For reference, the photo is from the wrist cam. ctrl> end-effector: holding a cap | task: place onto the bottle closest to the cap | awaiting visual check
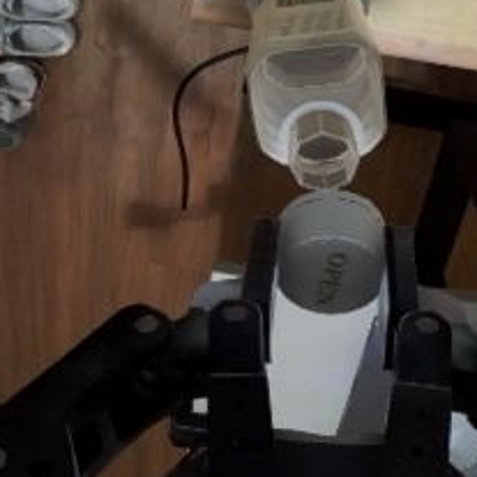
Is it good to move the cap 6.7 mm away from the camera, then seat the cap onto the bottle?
Not yet. Swing the cap's rear end 5° right and 4° toward the camera, pivoting on its leading end. Then make that move, and slide it straight on.
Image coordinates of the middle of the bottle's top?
[323, 162]
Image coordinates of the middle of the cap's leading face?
[331, 231]
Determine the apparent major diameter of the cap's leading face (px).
108 px
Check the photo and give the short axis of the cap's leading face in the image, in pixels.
81 px
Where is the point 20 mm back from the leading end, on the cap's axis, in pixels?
[330, 277]
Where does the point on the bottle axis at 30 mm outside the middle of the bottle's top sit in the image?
[328, 207]
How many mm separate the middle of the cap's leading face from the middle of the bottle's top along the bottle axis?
53.3 mm
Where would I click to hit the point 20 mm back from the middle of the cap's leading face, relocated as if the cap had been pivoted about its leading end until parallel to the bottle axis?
[335, 273]
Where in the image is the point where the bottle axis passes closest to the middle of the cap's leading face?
[332, 249]
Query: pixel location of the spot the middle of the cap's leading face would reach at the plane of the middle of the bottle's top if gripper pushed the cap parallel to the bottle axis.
[322, 146]
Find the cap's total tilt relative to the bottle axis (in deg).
6°
